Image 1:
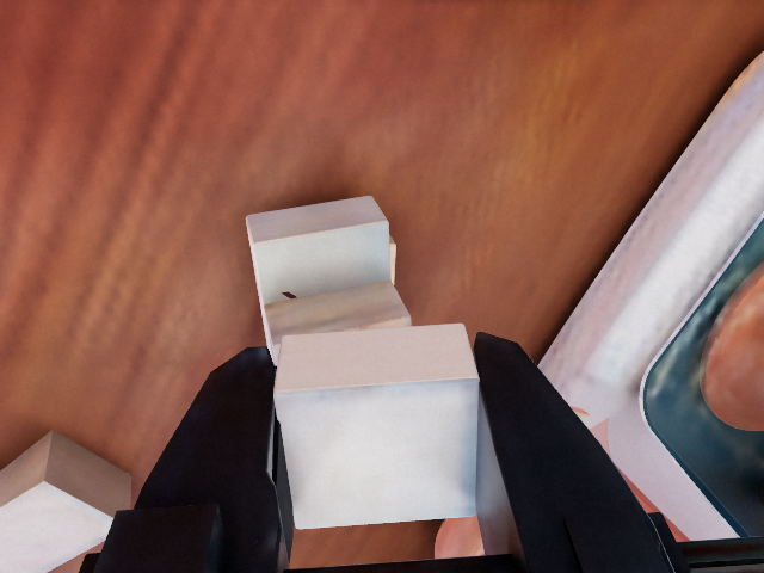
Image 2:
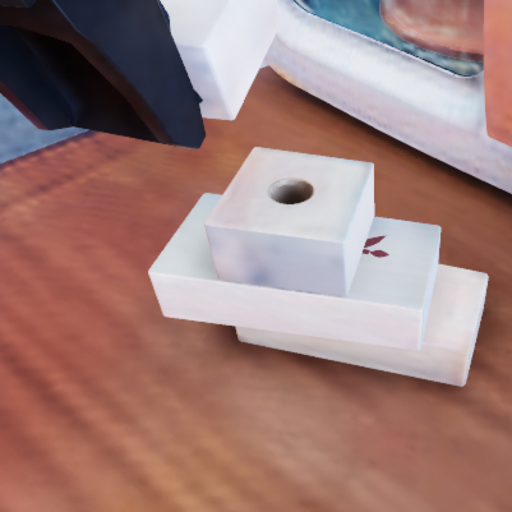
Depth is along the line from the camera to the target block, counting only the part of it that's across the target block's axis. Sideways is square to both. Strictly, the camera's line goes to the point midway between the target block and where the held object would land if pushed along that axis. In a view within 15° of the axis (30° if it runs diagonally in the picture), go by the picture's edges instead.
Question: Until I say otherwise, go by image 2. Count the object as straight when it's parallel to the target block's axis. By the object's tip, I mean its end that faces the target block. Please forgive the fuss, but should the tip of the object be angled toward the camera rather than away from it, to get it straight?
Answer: Yes
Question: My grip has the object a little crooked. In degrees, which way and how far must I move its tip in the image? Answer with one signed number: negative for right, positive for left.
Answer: 8°
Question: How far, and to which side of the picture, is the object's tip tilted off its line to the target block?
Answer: 8° to the right
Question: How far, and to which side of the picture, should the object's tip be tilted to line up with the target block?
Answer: 8° to the left
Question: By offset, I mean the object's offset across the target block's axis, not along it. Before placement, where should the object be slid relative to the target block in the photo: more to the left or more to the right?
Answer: It should be slid more to the right.
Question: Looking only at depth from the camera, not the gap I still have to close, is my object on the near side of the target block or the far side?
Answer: It's on the far side.
